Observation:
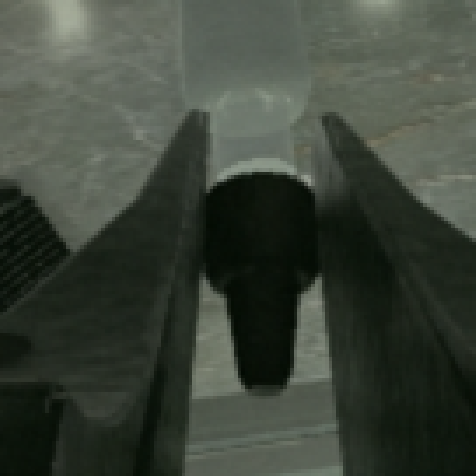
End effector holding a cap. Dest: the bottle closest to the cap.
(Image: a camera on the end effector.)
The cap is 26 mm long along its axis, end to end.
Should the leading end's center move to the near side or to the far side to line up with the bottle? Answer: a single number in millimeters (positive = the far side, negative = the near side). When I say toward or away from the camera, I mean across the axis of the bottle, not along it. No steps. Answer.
5
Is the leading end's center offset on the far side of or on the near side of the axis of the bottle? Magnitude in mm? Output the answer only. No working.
5 mm to the near side
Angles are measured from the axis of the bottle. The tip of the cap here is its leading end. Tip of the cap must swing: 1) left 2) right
1
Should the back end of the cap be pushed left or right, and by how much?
Right, 4°
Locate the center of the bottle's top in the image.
(256, 178)
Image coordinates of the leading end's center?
(260, 197)
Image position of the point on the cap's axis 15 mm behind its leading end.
(263, 305)
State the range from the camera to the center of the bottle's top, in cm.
15.0 cm
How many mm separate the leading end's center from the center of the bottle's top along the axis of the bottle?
5 mm
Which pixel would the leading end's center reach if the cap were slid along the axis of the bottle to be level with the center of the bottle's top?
(256, 162)
